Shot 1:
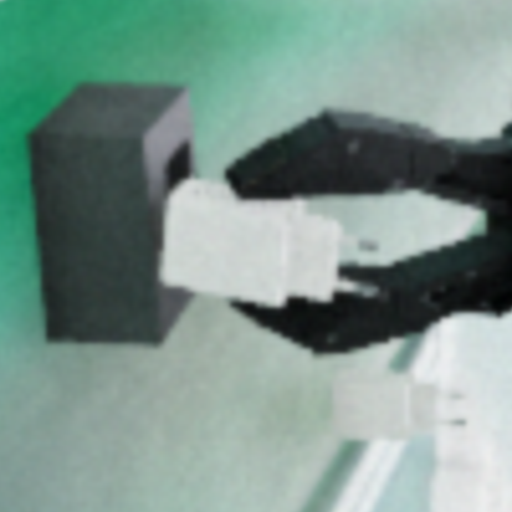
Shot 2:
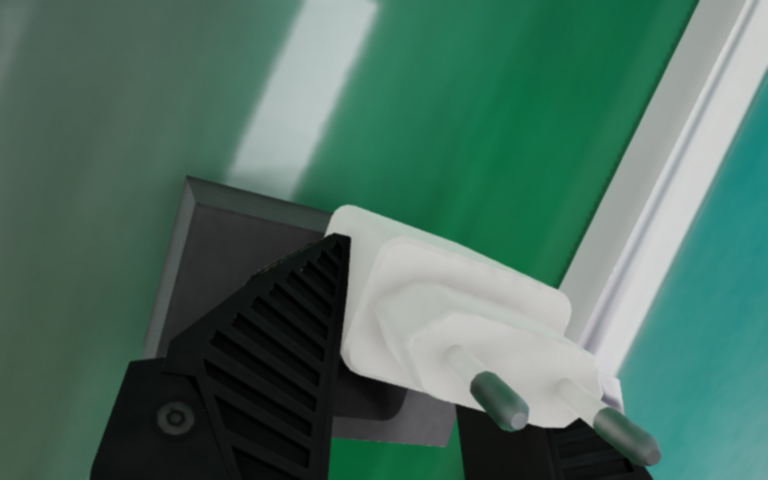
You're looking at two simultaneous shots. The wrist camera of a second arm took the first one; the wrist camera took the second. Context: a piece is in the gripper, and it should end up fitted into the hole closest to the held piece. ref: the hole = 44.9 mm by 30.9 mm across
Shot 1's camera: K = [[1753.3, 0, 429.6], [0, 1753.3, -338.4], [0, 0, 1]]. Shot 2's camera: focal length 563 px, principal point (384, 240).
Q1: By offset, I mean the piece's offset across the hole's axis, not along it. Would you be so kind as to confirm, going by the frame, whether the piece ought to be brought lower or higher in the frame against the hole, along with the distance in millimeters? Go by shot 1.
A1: Higher, 13 mm
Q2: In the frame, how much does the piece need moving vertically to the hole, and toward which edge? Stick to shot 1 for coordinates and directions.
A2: 13 mm, toward the top edge
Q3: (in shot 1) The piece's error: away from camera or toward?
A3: Toward the camera.
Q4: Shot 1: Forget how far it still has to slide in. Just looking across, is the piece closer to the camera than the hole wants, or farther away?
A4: closer
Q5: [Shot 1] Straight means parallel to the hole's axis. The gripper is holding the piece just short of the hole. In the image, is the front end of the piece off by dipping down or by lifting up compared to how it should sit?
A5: up
